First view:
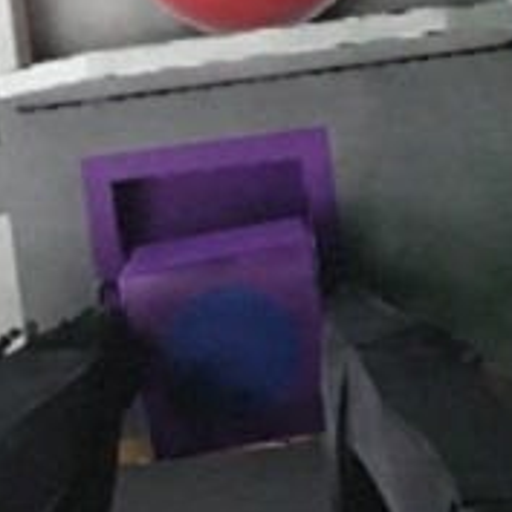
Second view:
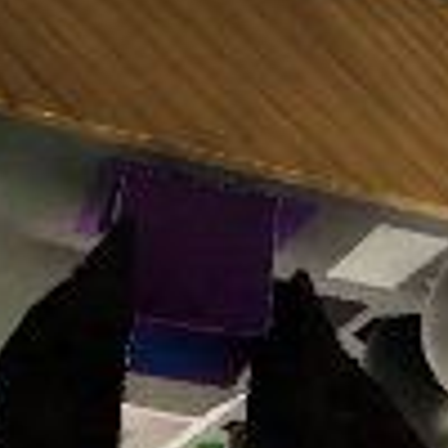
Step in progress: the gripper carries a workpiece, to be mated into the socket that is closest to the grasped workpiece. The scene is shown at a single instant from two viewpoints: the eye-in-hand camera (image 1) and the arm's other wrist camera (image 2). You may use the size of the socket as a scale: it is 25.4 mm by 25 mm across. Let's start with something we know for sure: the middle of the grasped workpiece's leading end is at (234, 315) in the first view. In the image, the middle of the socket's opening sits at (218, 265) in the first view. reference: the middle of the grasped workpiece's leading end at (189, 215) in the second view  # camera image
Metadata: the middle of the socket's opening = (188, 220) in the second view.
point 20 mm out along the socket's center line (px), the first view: (216, 276)
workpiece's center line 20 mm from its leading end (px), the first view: (233, 349)
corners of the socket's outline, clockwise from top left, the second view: (124, 169), (293, 209), (243, 263), (94, 229)
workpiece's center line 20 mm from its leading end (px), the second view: (174, 341)
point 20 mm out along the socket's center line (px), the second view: (169, 344)
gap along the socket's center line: 2.0 mm
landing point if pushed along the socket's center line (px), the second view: (191, 203)
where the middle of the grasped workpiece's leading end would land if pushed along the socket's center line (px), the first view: (234, 314)

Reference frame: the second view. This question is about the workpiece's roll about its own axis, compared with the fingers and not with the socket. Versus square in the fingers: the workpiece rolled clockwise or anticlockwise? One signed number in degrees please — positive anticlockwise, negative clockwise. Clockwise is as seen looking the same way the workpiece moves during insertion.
+11.2

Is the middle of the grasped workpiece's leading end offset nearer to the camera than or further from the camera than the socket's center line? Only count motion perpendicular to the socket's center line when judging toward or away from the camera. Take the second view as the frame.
nearer

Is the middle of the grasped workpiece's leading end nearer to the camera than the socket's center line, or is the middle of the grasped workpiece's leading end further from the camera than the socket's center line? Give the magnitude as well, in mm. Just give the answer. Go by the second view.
nearer, 6.6 mm

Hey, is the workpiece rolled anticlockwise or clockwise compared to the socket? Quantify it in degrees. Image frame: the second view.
anticlockwise, 4.3°

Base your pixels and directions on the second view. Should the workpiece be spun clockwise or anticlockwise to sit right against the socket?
clockwise

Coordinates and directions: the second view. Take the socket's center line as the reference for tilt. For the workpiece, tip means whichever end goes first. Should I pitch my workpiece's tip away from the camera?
No.

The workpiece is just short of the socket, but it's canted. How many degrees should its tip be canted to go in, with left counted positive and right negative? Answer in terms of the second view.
-1.8°

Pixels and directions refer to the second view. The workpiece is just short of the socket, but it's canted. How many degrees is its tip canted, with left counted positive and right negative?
+1.8°
